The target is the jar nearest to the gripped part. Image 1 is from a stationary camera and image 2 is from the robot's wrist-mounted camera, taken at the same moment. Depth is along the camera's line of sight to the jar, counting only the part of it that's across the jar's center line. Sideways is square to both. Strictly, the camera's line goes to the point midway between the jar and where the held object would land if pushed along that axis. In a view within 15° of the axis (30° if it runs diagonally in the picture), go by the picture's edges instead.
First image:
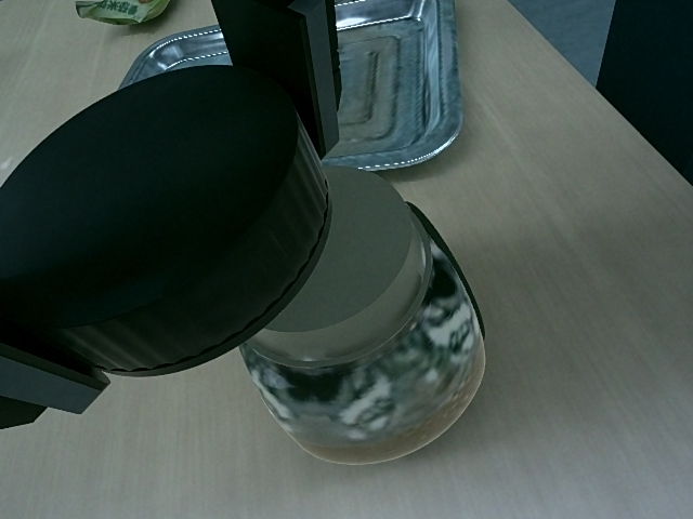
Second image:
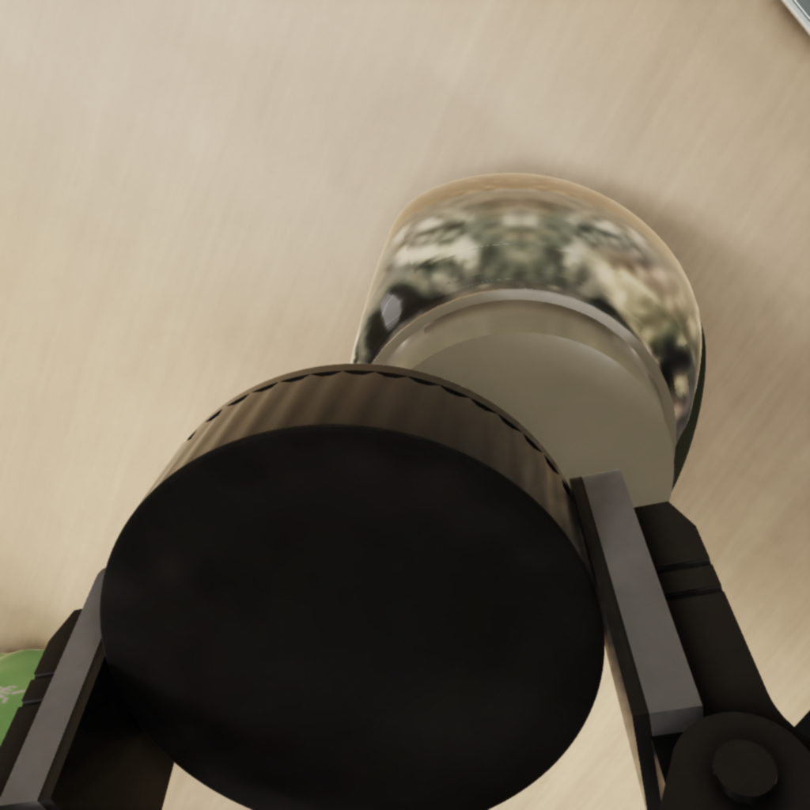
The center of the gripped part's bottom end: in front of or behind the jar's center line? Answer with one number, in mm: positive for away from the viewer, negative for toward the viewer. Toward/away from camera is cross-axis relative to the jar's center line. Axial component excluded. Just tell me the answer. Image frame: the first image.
-3
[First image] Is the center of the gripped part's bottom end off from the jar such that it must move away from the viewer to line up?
yes
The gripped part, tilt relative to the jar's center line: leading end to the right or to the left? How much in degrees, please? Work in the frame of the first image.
0°
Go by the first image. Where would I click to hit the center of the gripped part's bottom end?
(190, 234)
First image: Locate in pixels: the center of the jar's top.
(309, 239)
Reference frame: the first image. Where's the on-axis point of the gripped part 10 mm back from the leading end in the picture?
(164, 203)
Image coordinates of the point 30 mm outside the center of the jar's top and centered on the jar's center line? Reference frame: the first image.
(267, 157)
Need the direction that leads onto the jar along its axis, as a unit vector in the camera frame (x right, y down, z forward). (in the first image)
[0.24, 0.56, 0.80]
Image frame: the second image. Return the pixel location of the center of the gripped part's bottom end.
(366, 565)
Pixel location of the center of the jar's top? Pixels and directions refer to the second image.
(513, 482)
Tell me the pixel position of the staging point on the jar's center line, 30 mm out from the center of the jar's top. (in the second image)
(527, 585)
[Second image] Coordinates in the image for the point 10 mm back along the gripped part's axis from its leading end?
(358, 608)
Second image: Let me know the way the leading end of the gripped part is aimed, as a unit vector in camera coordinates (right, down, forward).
[0.06, -0.39, 0.92]
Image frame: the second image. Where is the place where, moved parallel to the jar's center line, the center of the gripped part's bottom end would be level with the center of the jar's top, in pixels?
(382, 481)
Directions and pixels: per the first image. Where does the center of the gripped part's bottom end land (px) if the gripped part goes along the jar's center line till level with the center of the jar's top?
(241, 293)
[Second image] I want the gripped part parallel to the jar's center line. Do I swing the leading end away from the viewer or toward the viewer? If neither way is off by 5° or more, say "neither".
neither
